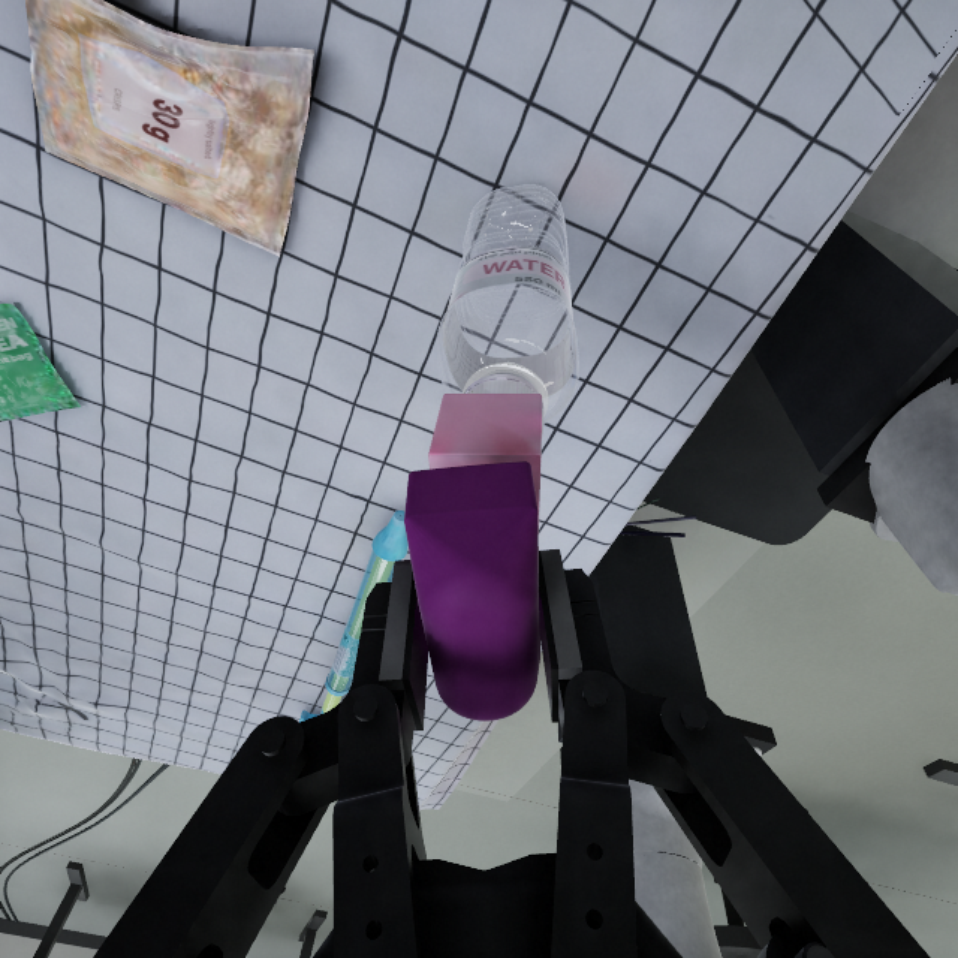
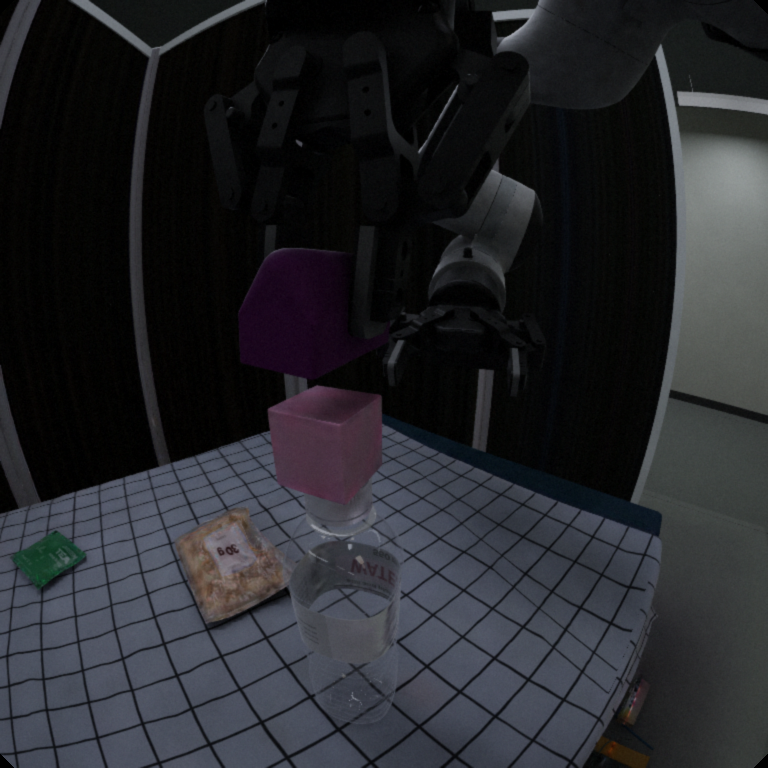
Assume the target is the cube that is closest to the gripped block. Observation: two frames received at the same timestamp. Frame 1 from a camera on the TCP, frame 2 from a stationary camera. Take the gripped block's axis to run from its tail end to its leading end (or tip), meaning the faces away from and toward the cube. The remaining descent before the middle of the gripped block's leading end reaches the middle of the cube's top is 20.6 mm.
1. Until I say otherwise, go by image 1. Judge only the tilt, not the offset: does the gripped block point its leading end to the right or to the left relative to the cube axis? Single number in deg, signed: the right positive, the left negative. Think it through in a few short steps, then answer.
Leading end at [478, 549]
30 mm back along its center line: [480, 639]
If it were straight, that would be at [468, 638]
The difference has a component of 12.1 px to the right
At about 4.07 px/mm, that's 12.1 / 4.07 = 3.0 mm
Its tail end leans asin(3.0 / 30) = 6° that way, so its leading end points to the left
=> -6
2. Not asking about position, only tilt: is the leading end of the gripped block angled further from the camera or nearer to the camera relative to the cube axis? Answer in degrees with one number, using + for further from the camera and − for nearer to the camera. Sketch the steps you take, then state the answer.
If it were straight, the gripped block would be seen about 47° from end-on
It's seen about 47° from end-on
Its tail end leans 47 - 47 = 0°
=> 0
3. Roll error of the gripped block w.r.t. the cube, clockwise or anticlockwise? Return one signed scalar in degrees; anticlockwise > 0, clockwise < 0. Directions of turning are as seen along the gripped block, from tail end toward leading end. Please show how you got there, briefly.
Across its leading end, its midline runs from [423, 552] to [533, 545]
Matched to the cube, that would run from [423, 551] to [533, 546]
So it's rolled about 2° anticlockwise
=> +2
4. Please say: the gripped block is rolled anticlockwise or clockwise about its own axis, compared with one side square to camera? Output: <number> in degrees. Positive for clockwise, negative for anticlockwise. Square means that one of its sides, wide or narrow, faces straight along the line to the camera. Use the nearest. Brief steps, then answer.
Across its leading end, its midline runs from [423, 552] to [533, 545]
Square to the camera, that would run from [423, 550] to [533, 547]
So it's rolled about 3° anticlockwise
=> -3
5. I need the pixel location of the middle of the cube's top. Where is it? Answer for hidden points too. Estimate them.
[485, 500]
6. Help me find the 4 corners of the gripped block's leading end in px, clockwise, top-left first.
[407, 468], [531, 459], [534, 613], [437, 619]
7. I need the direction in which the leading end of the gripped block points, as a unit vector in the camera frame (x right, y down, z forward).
[-0.02, -0.65, 0.76]
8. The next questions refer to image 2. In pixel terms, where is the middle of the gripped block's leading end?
[322, 350]
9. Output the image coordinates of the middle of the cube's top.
[326, 401]
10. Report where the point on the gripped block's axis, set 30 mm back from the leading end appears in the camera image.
[326, 272]
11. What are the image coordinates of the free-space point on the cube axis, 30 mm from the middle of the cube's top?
[323, 326]
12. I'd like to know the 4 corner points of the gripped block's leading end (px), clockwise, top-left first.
[237, 362], [328, 331], [389, 342], [313, 381]
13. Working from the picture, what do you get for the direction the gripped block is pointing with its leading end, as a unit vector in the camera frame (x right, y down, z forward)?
[-0.09, 0.94, 0.34]
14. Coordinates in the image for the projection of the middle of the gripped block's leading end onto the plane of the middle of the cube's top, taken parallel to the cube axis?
[324, 401]
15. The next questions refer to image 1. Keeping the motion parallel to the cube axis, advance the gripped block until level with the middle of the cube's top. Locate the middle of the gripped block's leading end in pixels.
[483, 500]
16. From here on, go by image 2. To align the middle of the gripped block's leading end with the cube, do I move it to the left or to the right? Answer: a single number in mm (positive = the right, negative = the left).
+0.6
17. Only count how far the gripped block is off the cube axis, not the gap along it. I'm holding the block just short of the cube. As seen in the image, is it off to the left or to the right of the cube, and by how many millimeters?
To the left, 0.6 mm
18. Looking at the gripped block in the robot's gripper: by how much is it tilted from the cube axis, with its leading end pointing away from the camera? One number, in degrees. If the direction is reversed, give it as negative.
+4
